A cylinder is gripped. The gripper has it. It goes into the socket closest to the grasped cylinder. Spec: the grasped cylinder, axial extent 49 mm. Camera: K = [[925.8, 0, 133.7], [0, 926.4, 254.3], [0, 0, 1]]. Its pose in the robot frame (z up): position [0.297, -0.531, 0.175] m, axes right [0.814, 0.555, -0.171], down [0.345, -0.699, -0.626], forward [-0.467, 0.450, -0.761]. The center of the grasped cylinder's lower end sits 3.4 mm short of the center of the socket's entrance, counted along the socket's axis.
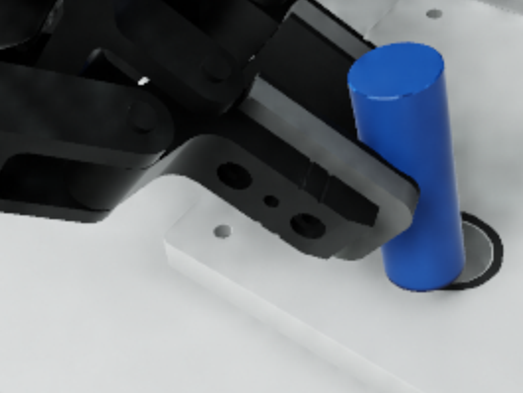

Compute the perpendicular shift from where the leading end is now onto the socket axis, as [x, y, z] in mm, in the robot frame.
[2.2, 8.4, 0.0]
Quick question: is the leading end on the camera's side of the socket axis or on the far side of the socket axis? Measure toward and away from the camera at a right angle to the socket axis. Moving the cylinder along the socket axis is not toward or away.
Camera's side
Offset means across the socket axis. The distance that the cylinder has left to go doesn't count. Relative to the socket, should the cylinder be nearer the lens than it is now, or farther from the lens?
Farther
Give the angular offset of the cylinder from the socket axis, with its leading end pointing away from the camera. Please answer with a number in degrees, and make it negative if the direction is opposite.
-4
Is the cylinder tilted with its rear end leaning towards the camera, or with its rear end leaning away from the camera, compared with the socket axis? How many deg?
Away, 4°
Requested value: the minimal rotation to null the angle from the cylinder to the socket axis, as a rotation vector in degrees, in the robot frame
[1, 10, 0]
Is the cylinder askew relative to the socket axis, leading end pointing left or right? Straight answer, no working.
Right
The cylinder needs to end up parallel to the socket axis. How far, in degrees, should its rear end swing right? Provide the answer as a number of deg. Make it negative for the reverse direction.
10
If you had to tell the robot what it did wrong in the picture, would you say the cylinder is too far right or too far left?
I'd say it's too far left.
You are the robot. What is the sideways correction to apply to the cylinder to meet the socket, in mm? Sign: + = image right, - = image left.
+4.6 mm
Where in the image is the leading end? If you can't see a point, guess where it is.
(424, 264)
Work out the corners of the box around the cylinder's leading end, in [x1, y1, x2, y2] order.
[384, 236, 465, 293]
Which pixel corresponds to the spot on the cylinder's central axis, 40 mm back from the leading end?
(401, 110)
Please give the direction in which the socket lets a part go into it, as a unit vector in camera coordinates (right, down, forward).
[0.17, 0.63, 0.76]
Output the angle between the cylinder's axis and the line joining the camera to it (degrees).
43°
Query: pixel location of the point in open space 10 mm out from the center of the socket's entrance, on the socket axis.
(453, 218)
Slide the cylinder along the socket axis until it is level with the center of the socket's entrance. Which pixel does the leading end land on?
(423, 274)
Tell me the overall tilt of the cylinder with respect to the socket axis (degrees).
10°
